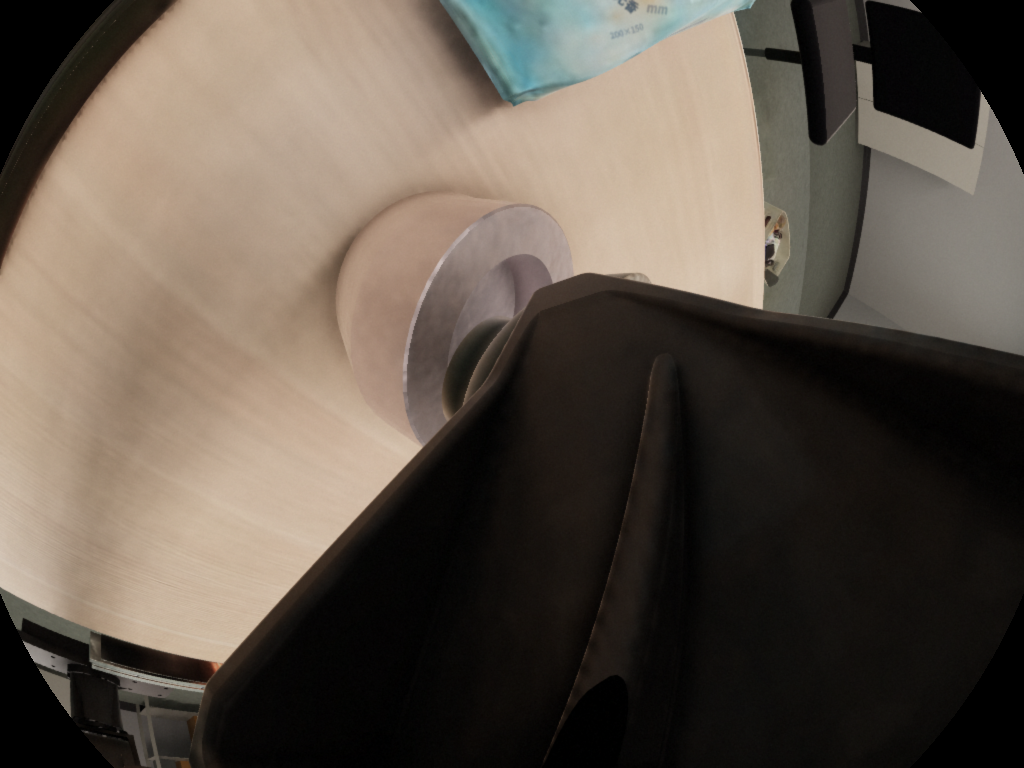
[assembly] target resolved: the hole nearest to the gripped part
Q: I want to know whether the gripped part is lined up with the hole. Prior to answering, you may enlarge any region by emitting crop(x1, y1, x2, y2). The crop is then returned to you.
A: crop(0, 0, 600, 600)
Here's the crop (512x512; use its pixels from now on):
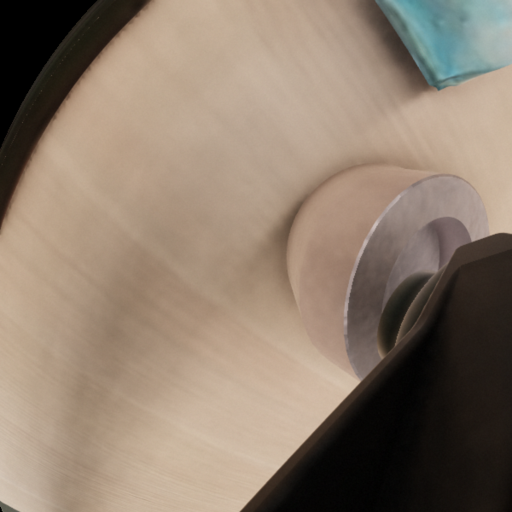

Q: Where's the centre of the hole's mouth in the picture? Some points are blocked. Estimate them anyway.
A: (434, 290)

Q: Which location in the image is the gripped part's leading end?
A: (414, 320)

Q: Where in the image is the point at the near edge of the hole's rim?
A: (392, 269)

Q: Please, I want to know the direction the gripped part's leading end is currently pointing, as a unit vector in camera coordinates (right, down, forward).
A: [-0.79, -0.37, 0.48]

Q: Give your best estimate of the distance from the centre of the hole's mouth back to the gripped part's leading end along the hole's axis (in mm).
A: 17.0

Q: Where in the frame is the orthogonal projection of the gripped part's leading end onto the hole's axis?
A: (468, 303)

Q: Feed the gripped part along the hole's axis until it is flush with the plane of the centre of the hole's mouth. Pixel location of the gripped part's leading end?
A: (377, 303)

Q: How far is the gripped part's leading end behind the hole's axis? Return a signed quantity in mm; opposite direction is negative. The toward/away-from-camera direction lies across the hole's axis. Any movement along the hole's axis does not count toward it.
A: -32.7

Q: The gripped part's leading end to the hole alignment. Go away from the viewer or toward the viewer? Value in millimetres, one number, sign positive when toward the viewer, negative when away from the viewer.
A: -32.7

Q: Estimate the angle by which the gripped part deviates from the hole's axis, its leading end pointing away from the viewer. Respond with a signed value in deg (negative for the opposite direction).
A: 0.4

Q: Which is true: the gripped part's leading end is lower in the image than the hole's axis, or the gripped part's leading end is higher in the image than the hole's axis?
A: Lower

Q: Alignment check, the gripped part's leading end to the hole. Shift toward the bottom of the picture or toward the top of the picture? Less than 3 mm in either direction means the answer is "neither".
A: Up

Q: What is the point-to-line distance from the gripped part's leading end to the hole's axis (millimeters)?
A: 35.2
